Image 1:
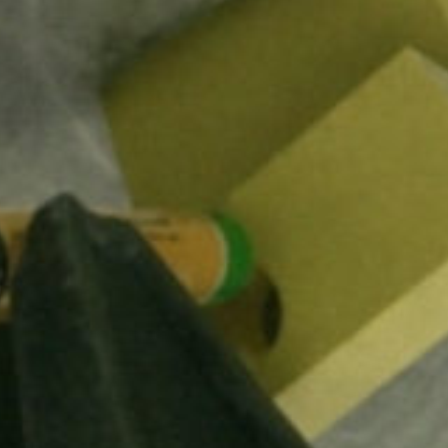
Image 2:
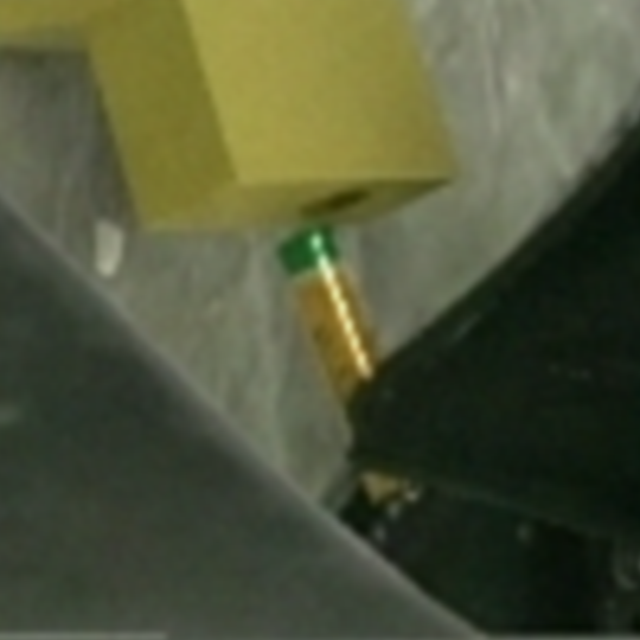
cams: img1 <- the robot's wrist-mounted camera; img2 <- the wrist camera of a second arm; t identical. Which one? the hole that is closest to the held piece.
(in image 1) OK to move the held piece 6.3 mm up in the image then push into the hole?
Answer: Not yet. That move goes the wrong way. Swing the held piece's rear end 4.8° up in the image and 7.2° toward the camera, pivoting on its leading end. Shift the held piece 6.3 mm down in the image. Then push it straight in.
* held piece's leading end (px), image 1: (220, 256)
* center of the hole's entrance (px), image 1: (226, 313)
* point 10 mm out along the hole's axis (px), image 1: (188, 311)
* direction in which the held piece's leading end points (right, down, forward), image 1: [0.52, 0.08, 0.85]
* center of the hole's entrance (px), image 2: (332, 203)
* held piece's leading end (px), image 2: (299, 229)
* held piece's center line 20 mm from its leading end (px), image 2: (347, 349)
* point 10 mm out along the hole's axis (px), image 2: (351, 263)
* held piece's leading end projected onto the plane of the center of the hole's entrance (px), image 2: (295, 215)
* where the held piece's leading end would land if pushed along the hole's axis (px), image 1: (228, 257)
